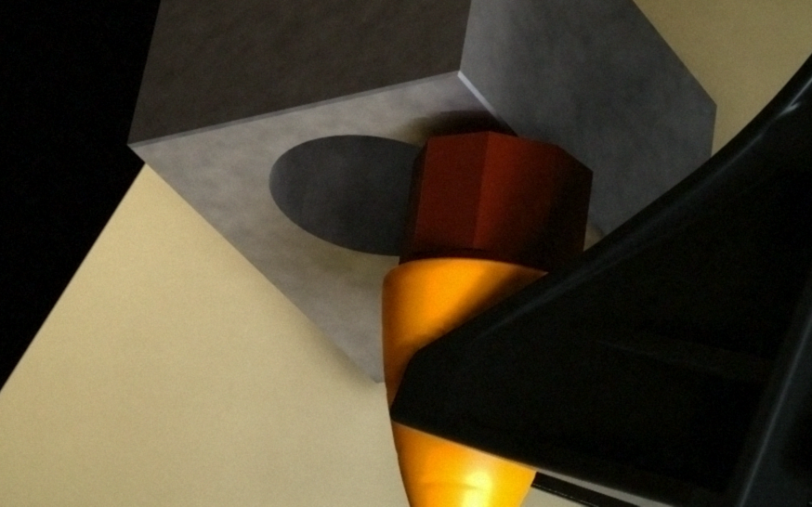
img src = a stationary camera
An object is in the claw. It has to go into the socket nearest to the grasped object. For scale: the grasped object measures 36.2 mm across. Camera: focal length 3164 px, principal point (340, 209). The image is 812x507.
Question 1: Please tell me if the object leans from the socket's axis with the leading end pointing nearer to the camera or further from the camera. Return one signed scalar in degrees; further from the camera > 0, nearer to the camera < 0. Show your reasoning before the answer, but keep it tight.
Leading end at (503, 163)
50 mm back along its center line: (469, 438)
If it were straight, that would be at (463, 411)
The difference has a component of 33.9 px further from the camera
At about 2.85 px/mm, that's 33.9 / 2.85 = 11.9 mm
Its tail end leans asin(11.9 / 50) = 14° that way, so its leading end points nearer to the camera
Answer: -14
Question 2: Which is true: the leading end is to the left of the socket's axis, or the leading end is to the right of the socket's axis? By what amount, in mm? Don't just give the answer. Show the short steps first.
Leading end at (503, 163), socket at (376, 197)
Gap along the axis ≈ 3.1 mm
Pushed straight in, it lands at (505, 148)
Its miss has a component of 119.3 px to the right
Scale that way ≈ 5.6 px/mm
Offset = 119.3 / 5.6 = 21.3 mm
Answer: right, 21.3 mm
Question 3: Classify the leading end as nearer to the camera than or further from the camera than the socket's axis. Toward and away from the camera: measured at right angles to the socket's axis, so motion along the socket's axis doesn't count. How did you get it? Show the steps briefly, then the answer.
Leading end at (503, 163), socket at (376, 197)
Gap along the axis ≈ 3.1 mm
Pushed straight in, it lands at (505, 148)
Its miss has a component of 69.5 px nearer to the camera
Scale that way ≈ 3.05 px/mm
Offset = 69.5 / 3.05 = 22.8 mm
Answer: nearer
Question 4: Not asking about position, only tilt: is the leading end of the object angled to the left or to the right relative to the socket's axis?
left
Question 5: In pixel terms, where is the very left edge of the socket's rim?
(268, 178)
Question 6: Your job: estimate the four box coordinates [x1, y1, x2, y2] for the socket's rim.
[269, 135, 484, 256]
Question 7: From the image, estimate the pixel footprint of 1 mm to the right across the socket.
5.5
